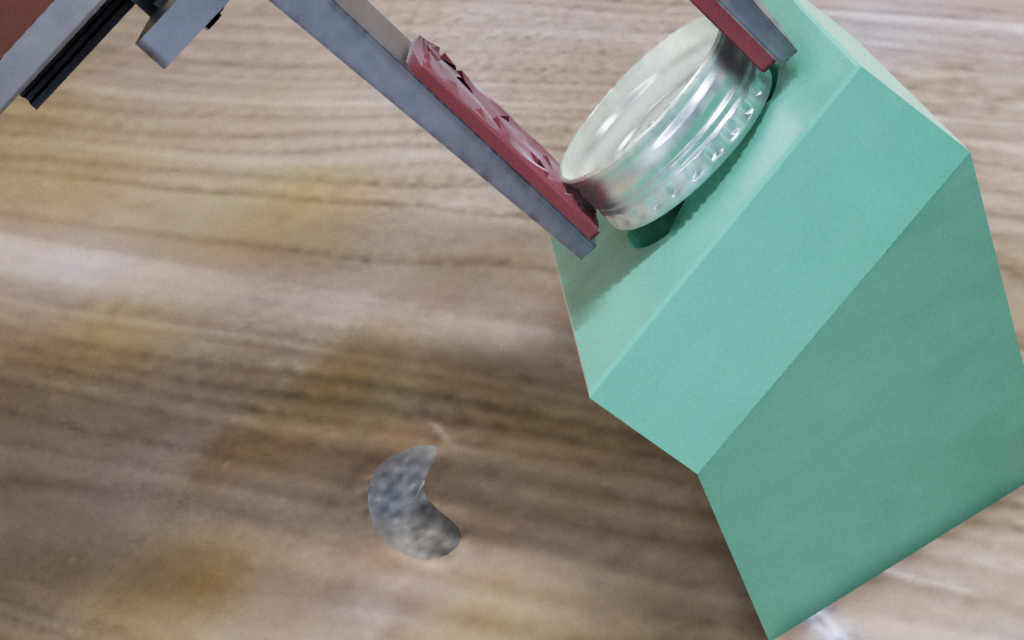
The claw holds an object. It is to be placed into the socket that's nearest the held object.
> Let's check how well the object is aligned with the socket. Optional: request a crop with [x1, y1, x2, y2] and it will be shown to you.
[560, 0, 930, 370]
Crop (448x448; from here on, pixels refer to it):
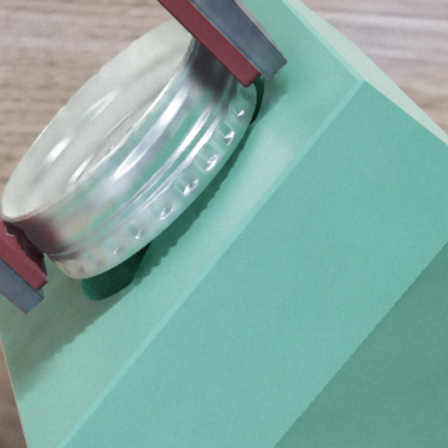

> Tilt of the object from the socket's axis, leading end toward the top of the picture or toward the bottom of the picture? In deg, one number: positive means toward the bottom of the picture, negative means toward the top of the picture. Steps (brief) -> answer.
Leading end at [161, 182]
10 mm back along its center line: [112, 134]
If it were straight, that would be at [107, 141]
The difference has a component of 8.2 px toward the top of the picture
At about 7.09 px/mm, that's 8.2 / 7.09 = 1.2 mm
Its rear end leans asin(1.2 / 10) = 7° that way, so its leading end points toward the bottom of the picture
Answer: 7

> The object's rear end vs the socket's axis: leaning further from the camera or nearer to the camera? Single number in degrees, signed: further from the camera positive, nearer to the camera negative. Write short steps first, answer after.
If it were straight, the object would be seen about 75° from end-on
It's seen about 74° from end-on
Its rear end leans 75 - 74 = 1° nearer to the camera, so its leading end points further from the camera
Answer: -1

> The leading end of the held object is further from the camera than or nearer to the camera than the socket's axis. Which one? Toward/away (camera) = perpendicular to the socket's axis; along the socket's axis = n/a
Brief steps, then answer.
Leading end at [161, 182], socket at [170, 184]
Gap along the axis ≈ 2.4 mm
Pushed straight in, it lands at [174, 191]
Its miss has a component of 7.4 px nearer to the camera
Scale that way ≈ 1.87 px/mm
Offset = 7.4 / 1.87 = 4.0 mm
Answer: nearer
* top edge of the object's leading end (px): [254, 84]
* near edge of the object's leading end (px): [192, 205]
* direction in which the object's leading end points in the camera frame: [0.71, 0.65, 0.27]
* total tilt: 7 degrees
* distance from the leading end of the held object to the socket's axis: 4.0 mm
